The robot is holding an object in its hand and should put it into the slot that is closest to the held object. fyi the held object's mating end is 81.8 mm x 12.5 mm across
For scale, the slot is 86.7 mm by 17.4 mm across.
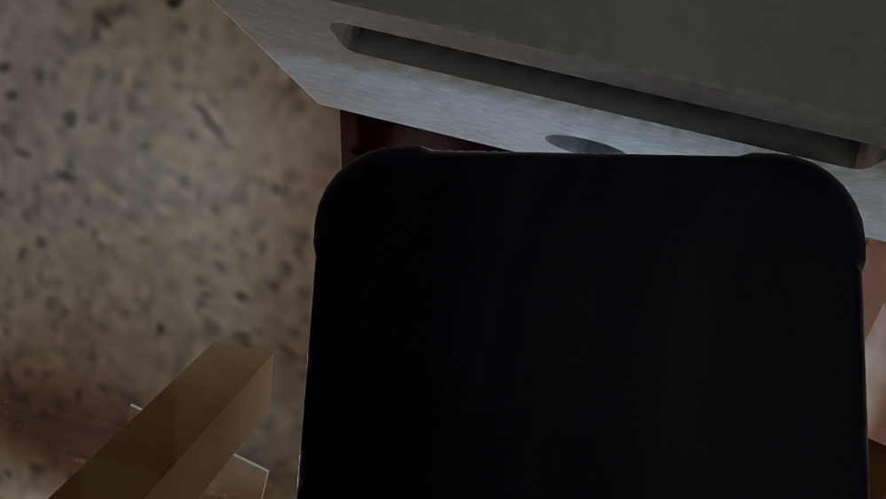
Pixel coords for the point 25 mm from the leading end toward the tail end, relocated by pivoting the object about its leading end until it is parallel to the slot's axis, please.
(542, 310)
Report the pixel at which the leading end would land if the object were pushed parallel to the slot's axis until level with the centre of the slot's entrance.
(597, 96)
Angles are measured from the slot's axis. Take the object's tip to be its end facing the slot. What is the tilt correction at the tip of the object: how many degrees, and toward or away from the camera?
7° toward the camera
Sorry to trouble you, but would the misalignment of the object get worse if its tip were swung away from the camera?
Yes
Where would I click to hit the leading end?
(582, 154)
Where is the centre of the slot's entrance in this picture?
(597, 96)
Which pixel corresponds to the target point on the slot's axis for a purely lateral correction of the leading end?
(582, 154)
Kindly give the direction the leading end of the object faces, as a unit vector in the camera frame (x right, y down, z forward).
[0.06, -0.98, 0.20]
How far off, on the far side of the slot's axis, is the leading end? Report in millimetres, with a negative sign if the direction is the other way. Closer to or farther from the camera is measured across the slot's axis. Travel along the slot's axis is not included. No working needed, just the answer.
0.2
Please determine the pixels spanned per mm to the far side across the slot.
1.6
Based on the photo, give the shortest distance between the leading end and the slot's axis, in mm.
0.3
